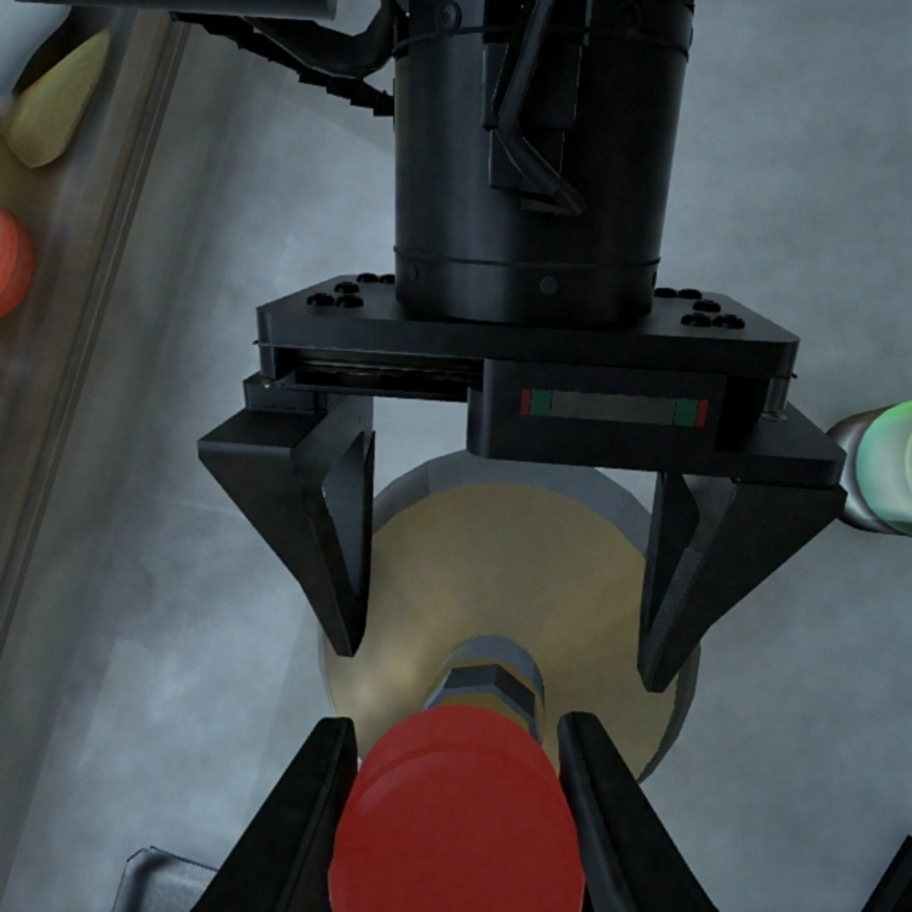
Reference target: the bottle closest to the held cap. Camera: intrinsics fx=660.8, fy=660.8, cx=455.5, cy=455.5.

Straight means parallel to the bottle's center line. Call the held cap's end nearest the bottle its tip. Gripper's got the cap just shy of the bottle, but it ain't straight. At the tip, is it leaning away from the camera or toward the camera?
Away
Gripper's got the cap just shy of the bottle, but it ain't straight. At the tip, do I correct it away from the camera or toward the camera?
Toward
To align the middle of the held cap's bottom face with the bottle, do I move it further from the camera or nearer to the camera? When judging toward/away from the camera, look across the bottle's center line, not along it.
further
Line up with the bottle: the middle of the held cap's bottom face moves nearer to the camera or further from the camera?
further
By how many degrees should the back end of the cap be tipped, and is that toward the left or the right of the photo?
6°, toward the left.
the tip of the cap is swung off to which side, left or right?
left
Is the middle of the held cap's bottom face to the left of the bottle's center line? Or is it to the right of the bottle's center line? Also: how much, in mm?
left, 0.9 mm
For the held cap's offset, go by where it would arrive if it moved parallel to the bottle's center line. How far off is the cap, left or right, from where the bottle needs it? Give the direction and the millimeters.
0.9 mm left
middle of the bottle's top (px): (475, 750)
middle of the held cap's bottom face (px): (456, 808)
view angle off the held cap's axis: 24°
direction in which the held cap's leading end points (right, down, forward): [0.00, 0.08, 1.00]
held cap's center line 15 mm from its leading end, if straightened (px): (443, 863)
